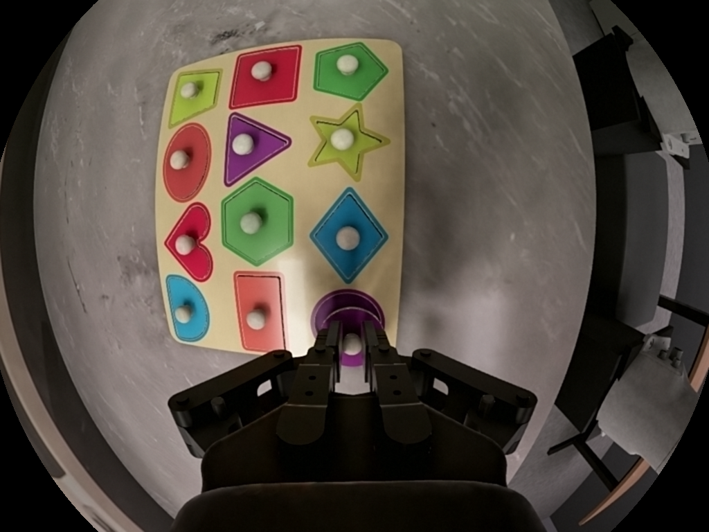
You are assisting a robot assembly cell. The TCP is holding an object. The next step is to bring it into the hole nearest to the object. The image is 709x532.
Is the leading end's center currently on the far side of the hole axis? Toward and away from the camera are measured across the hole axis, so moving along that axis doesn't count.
yes

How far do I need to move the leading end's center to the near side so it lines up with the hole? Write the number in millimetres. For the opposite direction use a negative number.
+7.9

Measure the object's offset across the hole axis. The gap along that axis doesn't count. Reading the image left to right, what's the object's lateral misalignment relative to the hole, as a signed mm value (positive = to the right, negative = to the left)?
+3.2 mm

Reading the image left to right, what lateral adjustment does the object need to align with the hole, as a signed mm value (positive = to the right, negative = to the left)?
-3.2 mm

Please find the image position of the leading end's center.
(351, 337)

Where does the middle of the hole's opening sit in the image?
(347, 324)

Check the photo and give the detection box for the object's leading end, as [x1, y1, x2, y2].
[319, 307, 384, 364]

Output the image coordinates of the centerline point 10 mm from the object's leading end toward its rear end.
(351, 344)

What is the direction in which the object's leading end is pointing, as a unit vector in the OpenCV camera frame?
[0.00, -0.16, 0.99]

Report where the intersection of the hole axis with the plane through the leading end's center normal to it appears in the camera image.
(347, 326)

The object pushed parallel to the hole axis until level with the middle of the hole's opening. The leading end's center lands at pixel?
(351, 335)

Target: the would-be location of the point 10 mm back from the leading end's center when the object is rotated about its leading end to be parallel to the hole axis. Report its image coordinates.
(351, 344)
